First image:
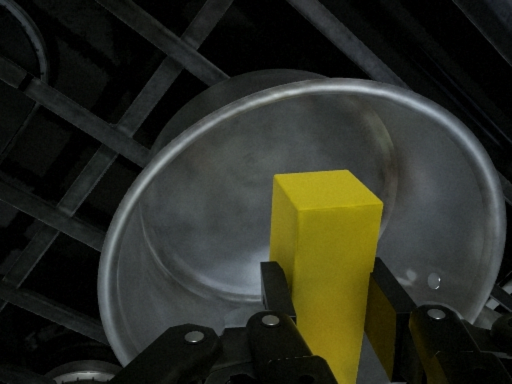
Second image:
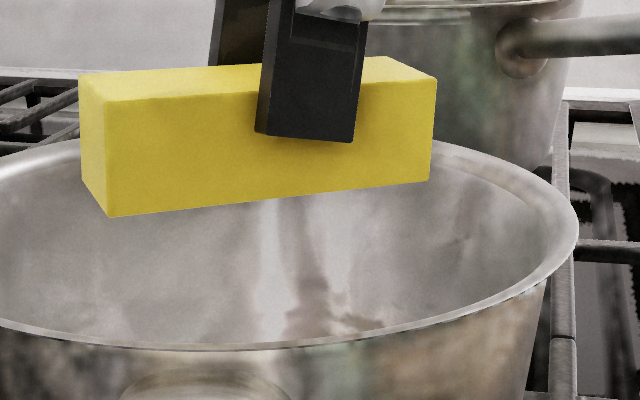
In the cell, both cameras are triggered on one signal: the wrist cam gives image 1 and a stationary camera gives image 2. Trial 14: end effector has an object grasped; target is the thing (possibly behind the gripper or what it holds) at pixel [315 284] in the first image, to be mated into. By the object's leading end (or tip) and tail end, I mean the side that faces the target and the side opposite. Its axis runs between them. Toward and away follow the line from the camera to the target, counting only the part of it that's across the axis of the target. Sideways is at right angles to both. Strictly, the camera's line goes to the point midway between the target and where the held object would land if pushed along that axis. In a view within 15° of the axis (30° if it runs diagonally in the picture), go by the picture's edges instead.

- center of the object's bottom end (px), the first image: (302, 274)
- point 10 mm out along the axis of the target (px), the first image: (323, 301)
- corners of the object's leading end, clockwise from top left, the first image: (273, 173), (348, 168), (326, 355), (263, 365)
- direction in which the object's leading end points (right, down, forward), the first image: [-0.24, -0.41, 0.88]
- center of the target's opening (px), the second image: (241, 203)
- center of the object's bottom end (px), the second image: (259, 181)
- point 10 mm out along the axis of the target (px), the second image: (240, 162)
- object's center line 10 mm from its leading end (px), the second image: (260, 141)
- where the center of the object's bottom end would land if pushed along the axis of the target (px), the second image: (259, 191)
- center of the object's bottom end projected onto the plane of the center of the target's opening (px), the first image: (300, 270)
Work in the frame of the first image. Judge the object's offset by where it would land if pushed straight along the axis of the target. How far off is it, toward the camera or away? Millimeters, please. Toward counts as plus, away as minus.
+9.2 mm
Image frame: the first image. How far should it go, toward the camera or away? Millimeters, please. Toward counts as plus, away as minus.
-9.2 mm
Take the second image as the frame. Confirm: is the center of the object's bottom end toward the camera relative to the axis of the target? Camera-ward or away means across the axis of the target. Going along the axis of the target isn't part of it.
no
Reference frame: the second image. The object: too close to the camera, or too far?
Too far
